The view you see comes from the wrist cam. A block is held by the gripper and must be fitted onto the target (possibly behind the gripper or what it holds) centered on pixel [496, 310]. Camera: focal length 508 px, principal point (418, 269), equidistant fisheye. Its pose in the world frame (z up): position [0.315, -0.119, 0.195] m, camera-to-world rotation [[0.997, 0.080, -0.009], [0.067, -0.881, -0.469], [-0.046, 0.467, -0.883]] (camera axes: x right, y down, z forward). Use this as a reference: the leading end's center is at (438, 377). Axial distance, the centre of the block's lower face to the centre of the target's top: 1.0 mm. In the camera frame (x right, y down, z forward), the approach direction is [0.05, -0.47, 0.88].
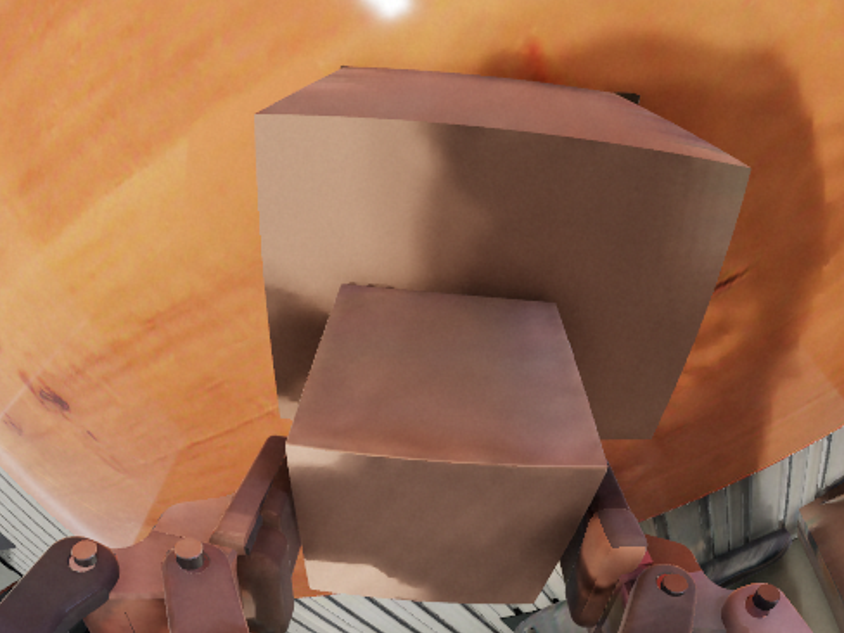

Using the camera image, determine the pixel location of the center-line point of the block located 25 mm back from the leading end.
(437, 437)

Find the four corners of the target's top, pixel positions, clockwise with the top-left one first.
(253, 113), (752, 166), (651, 440), (279, 418)

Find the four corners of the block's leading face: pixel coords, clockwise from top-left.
(340, 282), (555, 301), (516, 448), (342, 434)

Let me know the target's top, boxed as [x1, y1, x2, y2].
[253, 113, 752, 440]

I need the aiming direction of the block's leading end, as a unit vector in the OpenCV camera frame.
[0.05, -0.47, 0.88]

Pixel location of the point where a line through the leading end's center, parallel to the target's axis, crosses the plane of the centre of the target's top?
(438, 374)

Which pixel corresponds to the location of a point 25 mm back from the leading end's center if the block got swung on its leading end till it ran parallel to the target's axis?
(437, 437)

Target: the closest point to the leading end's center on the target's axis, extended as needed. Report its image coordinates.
(496, 312)

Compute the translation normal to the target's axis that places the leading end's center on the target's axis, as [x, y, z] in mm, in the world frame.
[13.7, 24.2, 0.0]

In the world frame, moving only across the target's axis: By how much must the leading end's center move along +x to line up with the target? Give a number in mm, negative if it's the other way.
+14

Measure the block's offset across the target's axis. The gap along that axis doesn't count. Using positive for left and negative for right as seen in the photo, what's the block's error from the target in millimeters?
+17 mm

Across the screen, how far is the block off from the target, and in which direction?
17 mm to the left

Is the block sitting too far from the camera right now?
Yes

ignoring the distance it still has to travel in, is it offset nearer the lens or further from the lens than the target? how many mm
further from the lens, 22 mm

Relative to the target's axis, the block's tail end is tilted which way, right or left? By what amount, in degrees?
0 degrees

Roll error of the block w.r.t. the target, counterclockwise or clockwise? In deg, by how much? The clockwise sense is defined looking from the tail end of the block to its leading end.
1 degree clockwise

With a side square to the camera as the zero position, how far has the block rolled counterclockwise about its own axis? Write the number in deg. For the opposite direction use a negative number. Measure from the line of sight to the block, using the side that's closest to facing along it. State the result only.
-5

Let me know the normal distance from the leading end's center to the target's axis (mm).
28
